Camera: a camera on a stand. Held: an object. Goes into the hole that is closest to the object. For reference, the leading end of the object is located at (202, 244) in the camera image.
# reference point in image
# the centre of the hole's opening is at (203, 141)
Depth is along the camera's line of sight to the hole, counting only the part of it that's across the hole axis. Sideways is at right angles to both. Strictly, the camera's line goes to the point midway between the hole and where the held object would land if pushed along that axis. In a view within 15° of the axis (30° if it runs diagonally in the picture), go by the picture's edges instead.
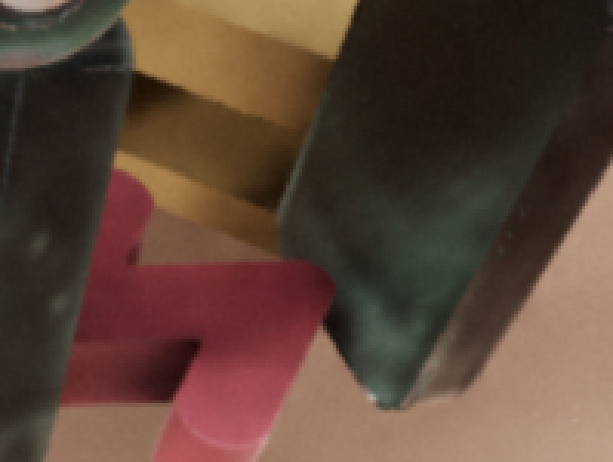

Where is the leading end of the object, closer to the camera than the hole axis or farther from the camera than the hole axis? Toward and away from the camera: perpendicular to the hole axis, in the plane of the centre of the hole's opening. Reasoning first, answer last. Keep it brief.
Leading end at (202, 244), hole at (203, 141)
Gap along the axis ≈ 11.0 mm
Pushed straight in, it lands at (245, 178)
Its miss has a component of 7.1 px farther from the camera
Scale that way ≈ 8.65 px/mm
Offset = 7.1 / 8.65 = 0.8 mm
Final answer: farther
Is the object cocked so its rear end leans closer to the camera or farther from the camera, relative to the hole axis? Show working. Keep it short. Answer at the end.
If it were straight, the object would be seen about 42° from end-on
It's seen about 44° from end-on
Its rear end leans 44 - 42 = 2° farther from the camera, so its leading end points closer to the camera
Final answer: farther
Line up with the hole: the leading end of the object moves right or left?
left
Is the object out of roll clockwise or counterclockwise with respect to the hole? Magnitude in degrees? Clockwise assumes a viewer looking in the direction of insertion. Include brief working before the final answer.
Across its leading end, its midline runs from (86, 191) to (322, 299)
Matched to the hole, that would run from (85, 198) to (325, 293)
So it's rolled about 4° clockwise
Final answer: clockwise, 4°
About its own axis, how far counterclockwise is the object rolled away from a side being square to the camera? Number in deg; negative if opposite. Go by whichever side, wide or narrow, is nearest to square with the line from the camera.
7
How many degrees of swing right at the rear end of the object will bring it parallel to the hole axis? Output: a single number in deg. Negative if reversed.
-2
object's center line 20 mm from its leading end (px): (109, 401)
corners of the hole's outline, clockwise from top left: (91, 53), (345, 150), (316, 230), (77, 134)
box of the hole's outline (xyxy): [77, 53, 345, 230]
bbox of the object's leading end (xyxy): [78, 156, 339, 330]
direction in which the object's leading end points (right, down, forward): [0.44, -0.64, 0.64]
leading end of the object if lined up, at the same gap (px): (157, 205)
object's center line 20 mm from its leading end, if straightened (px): (105, 391)
